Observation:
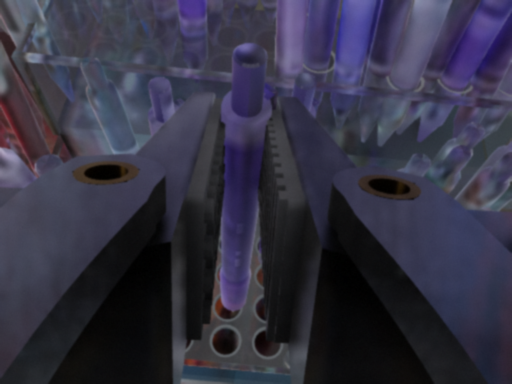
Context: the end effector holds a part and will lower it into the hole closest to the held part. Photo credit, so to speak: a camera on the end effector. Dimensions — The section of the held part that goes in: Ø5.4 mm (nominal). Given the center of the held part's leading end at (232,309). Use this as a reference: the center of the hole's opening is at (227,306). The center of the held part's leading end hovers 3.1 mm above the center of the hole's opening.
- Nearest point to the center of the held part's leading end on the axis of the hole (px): (227,304)
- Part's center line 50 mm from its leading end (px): (235,267)

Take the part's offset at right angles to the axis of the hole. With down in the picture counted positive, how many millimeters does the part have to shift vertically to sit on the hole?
-2.5 mm

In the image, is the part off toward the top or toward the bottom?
Bottom

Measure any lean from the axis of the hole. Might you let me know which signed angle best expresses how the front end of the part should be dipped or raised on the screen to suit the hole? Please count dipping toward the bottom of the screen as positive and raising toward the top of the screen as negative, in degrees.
-2°

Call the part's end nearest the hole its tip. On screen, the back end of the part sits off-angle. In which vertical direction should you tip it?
Down
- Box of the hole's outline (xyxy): [214, 293, 240, 319]
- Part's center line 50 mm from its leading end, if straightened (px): (235,272)
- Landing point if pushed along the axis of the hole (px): (232,311)
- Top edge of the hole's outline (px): (228,293)
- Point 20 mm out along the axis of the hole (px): (227,293)
